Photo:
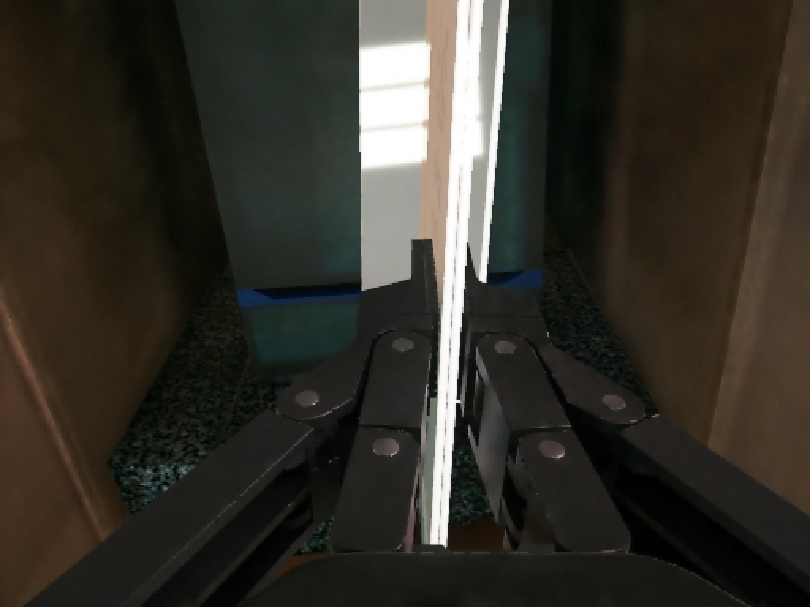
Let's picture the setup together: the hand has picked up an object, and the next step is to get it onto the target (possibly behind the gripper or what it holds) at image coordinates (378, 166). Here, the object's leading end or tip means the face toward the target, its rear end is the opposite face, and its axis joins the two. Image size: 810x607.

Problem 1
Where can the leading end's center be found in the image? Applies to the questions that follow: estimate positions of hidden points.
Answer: [428, 146]
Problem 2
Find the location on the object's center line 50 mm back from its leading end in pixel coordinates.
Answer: [433, 190]
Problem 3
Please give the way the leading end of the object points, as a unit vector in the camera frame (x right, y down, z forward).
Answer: [0.01, -0.45, 0.90]
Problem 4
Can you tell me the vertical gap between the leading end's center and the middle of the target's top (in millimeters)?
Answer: 80 mm
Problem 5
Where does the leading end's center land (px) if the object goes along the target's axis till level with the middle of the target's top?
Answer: [422, 97]
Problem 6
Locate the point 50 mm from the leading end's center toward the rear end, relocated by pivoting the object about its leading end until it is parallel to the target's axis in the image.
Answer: [434, 197]
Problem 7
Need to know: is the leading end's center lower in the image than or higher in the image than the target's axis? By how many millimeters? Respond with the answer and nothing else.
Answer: Higher, 31 mm
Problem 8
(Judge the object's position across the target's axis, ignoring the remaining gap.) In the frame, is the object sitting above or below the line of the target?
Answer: Above
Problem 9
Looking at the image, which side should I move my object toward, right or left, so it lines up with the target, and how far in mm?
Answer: Left, 20 mm
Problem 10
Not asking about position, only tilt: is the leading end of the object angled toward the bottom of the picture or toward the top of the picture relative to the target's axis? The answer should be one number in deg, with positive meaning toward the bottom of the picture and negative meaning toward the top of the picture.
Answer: 2.1
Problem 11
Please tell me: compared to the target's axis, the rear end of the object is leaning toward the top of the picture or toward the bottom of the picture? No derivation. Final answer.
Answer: Up
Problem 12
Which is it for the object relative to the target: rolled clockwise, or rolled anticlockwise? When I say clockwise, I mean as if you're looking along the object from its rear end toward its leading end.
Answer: Clockwise
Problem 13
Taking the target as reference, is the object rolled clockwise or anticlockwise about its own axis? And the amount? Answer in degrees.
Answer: Clockwise, 5.1°
